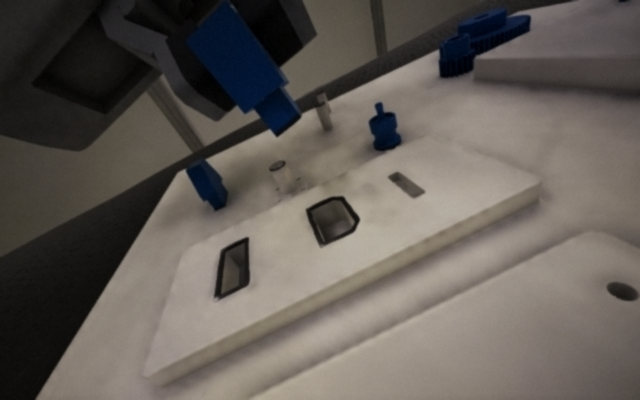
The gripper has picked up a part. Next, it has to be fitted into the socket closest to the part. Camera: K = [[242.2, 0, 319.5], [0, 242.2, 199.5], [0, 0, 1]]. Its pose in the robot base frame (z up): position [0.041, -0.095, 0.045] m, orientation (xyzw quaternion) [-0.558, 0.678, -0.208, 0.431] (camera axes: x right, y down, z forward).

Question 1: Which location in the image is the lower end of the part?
(290, 123)
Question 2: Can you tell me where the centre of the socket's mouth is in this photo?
(331, 216)
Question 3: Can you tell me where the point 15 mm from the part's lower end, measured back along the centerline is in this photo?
(254, 75)
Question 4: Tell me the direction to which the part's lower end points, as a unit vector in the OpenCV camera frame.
[0.59, 0.72, 0.37]
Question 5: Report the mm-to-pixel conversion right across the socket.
2.9
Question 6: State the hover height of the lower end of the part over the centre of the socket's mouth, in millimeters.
32.8
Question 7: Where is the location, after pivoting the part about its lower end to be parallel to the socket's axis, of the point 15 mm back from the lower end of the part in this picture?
(265, 67)
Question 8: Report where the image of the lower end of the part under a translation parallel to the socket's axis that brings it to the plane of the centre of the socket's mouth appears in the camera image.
(329, 209)
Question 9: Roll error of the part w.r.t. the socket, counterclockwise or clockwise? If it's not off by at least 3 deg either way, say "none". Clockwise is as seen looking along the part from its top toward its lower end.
Clockwise
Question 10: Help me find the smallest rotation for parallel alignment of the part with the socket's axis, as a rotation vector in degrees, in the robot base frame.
[16, -7, 0]
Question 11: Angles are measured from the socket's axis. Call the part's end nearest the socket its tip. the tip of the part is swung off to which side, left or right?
right
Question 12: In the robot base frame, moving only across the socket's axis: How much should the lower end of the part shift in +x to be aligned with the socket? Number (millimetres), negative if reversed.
-4.4
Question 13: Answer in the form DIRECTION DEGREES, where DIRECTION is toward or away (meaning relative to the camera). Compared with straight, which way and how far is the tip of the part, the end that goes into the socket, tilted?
toward 10
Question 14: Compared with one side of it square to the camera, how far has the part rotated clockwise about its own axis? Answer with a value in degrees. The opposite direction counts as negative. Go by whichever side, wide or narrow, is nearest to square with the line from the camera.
7
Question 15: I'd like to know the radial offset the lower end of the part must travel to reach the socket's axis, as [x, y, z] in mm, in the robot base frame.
[-4.4, -0.6, 0.0]
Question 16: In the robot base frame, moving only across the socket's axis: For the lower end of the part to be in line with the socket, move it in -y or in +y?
-y
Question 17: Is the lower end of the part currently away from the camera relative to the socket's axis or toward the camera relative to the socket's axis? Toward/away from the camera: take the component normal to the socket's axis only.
Away
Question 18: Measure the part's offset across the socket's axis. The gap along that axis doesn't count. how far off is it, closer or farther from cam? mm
farther, 4.5 mm
